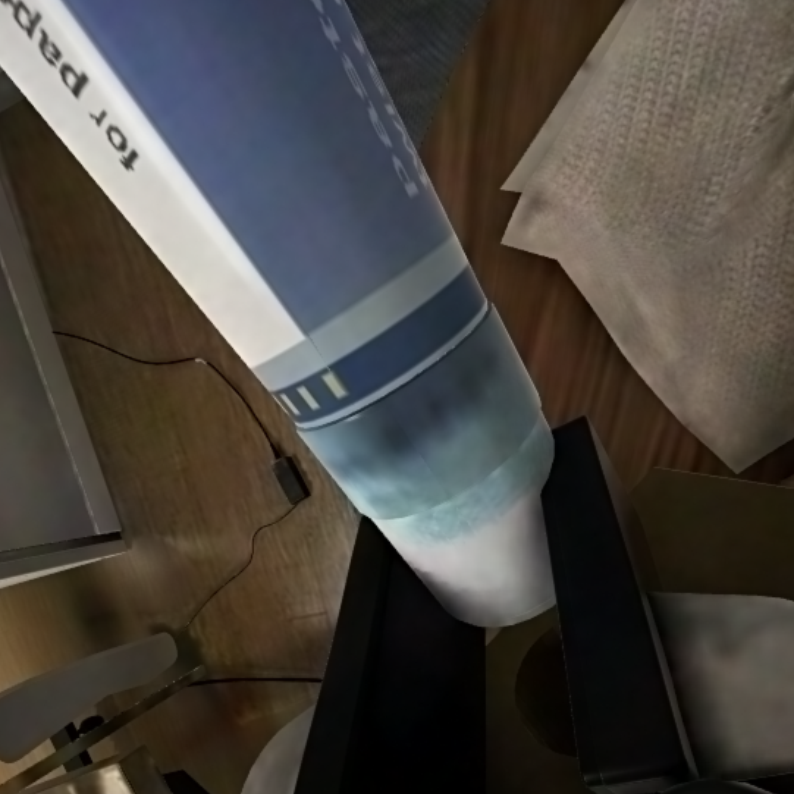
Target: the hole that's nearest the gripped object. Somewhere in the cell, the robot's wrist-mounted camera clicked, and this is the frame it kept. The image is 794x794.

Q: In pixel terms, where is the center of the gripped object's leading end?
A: [518, 562]
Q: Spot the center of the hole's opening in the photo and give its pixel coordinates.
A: [587, 676]
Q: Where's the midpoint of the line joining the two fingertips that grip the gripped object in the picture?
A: [503, 514]
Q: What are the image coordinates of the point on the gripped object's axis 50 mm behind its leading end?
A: [249, 140]
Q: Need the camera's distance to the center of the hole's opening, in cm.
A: 8.0 cm
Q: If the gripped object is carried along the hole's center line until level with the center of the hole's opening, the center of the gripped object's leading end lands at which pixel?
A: [581, 666]
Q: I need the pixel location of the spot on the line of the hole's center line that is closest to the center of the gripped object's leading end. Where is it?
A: [523, 571]
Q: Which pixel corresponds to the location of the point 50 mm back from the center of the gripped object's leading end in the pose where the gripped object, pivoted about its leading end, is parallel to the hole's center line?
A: [257, 135]
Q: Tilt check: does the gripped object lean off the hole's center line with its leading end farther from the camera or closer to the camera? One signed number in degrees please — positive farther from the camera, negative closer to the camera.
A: 0
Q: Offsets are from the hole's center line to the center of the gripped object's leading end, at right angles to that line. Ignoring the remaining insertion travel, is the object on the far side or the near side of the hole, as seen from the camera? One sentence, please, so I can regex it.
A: It is on the far side.
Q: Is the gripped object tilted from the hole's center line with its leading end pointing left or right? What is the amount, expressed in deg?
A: right, 1°
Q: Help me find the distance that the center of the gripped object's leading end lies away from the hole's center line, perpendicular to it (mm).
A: 2.2 mm
